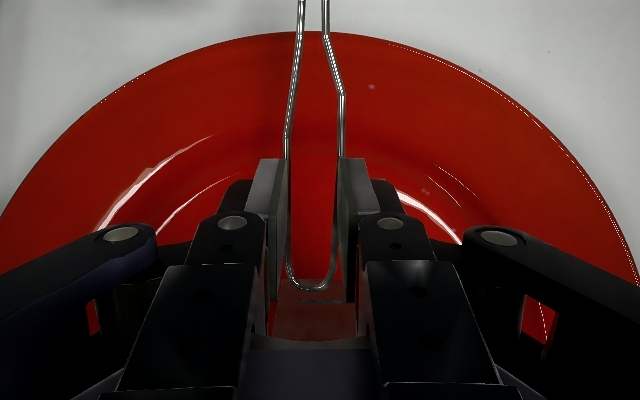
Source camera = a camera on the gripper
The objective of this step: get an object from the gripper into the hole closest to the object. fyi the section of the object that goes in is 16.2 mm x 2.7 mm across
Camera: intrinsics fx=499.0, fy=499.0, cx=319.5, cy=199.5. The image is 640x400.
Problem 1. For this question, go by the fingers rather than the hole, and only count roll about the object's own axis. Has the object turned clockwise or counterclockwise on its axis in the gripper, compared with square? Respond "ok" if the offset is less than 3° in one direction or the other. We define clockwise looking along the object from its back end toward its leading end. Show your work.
Across its leading end, its midline runs from (293, 289) to (324, 293)
Square in the fingers, that would run from (292, 291) to (325, 291)
So it's rolled about 15° clockwise
So: Clockwise
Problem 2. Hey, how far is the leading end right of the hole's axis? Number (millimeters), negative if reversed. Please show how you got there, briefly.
Leading end at (308, 291), hole at (327, 301)
Gap along the axis ≈ 5.2 mm
Pushed straight in, it lands at (308, 308)
Its miss has a component of 18.8 px left
Scale that way ≈ 3.34 px/mm
Offset = 18.8 / 3.34 = 5.6 mm
So: -5.6
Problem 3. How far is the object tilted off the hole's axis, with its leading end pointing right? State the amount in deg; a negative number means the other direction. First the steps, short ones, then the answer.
Leading end at (308, 291)
50 mm back along its center line: (313, 117)
If it were straight, that would be at (312, 117)
The difference has a component of 1.5 px right
At about 3.67 px/mm, that's 1.5 / 3.67 = 0.4 mm
Its back end leans asin(0.4 / 50) = 0° that way
So: 0
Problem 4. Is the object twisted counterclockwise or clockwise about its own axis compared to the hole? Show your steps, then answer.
Across its leading end, its midline runs from (293, 289) to (324, 293)
Matched to the hole, that would run from (292, 291) to (325, 291)
So it's rolled about 16° clockwise
So: Clockwise
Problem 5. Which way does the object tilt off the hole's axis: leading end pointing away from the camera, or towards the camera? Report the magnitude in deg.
10° away
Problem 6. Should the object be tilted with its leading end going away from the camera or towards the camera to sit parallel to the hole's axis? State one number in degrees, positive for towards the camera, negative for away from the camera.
10
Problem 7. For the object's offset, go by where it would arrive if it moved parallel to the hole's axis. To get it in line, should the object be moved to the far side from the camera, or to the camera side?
To the far side from the camera, 7.8 mm.
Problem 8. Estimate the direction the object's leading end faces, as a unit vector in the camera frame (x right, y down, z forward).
[-0.03, 0.96, 0.26]
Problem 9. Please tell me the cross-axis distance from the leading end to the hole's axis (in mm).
9.6
